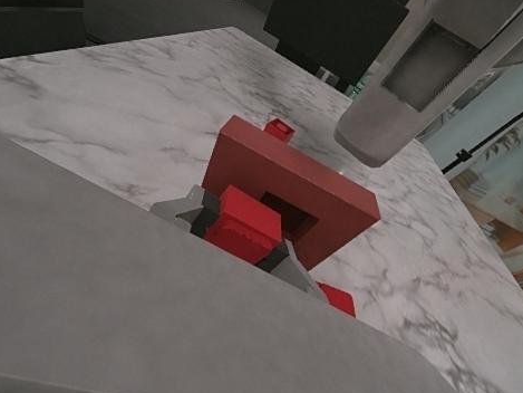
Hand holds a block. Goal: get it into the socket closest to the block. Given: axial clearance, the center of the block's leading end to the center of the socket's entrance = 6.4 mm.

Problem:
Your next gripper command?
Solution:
Swing the block's tail end 10 degrees to the left, pivoting on its leading end. Twist it 11 degrees anticlockwise, as seen from its tail end. Move the block 21.6 mm to the right and 1.4 mm further from the camera. Then guide it straight in.

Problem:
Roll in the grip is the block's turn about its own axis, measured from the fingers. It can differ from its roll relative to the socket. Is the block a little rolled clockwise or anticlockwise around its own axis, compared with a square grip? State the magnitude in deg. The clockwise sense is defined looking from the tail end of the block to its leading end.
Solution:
2 degrees anticlockwise

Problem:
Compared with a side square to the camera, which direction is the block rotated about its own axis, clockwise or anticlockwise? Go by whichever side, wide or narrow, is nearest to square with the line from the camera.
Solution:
Clockwise
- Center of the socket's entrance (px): (278, 223)
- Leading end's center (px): (239, 217)
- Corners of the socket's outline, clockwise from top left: (266, 190), (320, 219), (288, 250), (242, 226)
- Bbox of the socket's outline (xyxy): [242, 190, 320, 250]
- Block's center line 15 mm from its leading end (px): (236, 238)
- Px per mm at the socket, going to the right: 1.8
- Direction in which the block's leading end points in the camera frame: [0.09, -0.71, 0.70]
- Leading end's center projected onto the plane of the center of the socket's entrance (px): (242, 210)
